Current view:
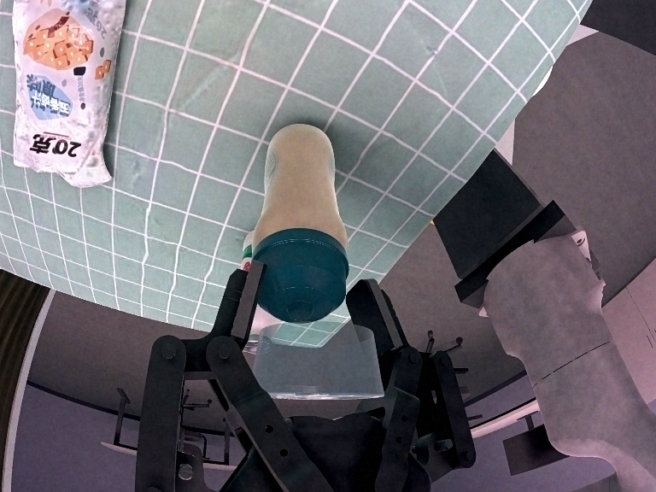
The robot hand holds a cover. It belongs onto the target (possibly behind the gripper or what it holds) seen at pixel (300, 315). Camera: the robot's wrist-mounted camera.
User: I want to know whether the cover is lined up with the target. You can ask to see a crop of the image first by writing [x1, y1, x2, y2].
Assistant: [250, 260, 430, 440]
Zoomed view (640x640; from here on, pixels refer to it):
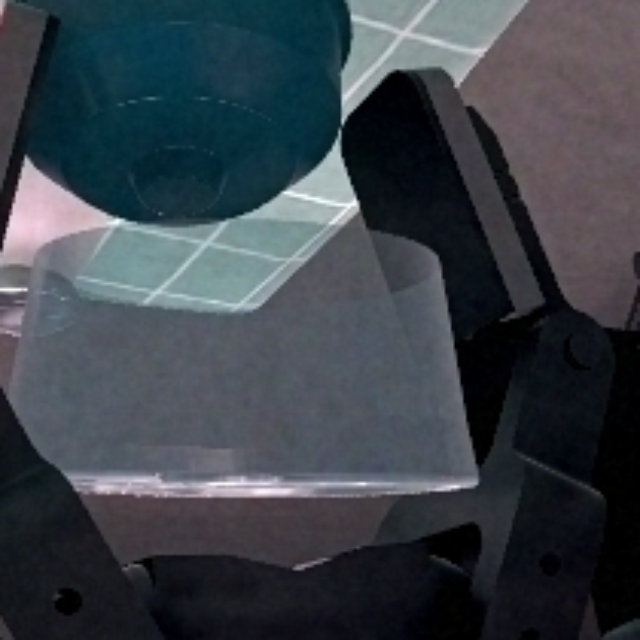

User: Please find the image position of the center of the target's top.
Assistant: (179, 197)

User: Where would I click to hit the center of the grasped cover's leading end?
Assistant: (236, 271)

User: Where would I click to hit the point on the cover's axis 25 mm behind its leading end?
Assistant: (235, 481)

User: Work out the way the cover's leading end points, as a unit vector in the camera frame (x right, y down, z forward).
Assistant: [-0.01, -0.87, 0.49]

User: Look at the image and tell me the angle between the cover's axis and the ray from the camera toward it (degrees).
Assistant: 77°

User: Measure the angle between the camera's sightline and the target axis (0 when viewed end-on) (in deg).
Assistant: 58°

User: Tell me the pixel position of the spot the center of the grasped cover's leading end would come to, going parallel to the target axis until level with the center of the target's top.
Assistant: (231, 195)

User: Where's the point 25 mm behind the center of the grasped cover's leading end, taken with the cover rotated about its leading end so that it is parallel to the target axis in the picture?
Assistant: (250, 471)

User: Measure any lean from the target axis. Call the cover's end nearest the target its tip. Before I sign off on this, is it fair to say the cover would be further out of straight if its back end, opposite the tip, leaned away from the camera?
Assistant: Yes

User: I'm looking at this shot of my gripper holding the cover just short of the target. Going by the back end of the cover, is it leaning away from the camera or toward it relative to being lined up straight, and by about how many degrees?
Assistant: Away from the camera, 15°

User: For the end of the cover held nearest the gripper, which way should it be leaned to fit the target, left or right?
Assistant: right

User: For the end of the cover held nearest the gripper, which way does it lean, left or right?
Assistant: left
